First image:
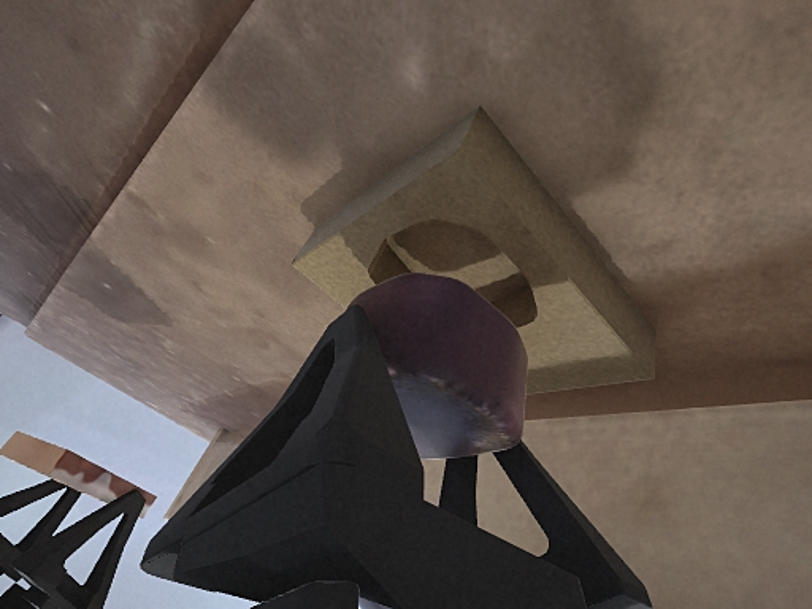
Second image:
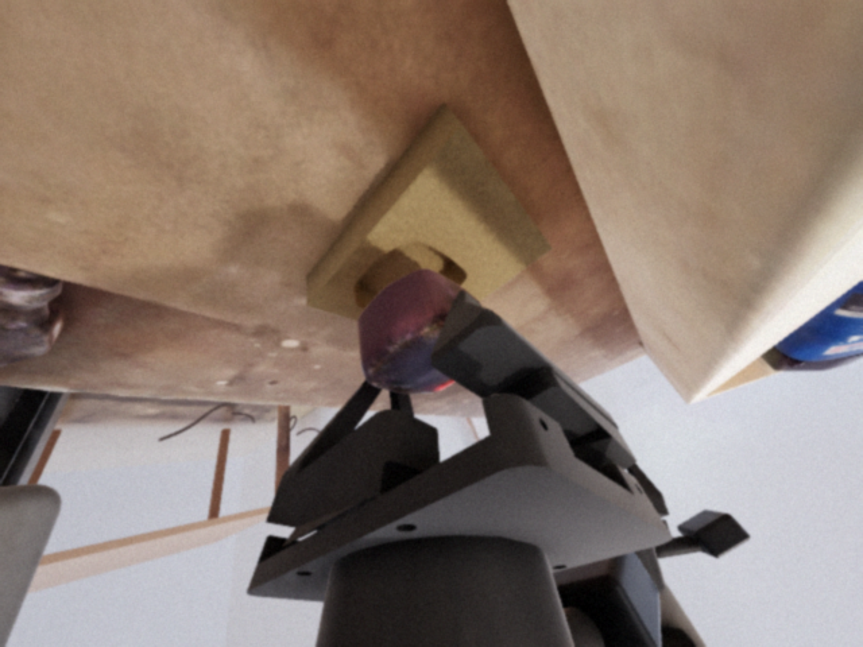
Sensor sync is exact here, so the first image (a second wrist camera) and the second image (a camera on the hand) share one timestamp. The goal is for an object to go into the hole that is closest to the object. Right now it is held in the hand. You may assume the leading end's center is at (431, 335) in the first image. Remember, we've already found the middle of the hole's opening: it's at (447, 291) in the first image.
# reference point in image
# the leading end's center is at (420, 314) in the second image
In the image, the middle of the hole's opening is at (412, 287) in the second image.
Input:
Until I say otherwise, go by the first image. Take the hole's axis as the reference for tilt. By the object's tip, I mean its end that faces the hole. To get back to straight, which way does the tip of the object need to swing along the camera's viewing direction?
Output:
Toward the camera

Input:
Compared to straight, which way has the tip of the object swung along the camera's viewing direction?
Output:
Away from the camera

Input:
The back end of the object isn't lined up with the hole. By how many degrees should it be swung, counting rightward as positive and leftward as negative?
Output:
-7°

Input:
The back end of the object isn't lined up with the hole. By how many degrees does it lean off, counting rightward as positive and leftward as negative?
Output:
+7°
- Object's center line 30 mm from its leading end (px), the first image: (414, 408)
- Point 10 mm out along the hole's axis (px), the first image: (440, 310)
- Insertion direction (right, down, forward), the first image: [0.34, -0.75, 0.56]
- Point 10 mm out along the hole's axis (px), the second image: (416, 299)
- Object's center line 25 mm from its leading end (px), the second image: (431, 347)
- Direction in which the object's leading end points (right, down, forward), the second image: [-0.26, -0.73, 0.63]
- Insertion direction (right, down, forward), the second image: [-0.27, -0.80, 0.53]
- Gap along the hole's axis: 2.3 cm
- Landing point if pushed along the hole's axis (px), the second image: (411, 287)
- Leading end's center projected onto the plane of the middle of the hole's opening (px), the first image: (448, 290)

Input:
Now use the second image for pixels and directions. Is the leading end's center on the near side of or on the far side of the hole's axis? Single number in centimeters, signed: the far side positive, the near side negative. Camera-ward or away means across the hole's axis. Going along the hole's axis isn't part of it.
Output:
0.0
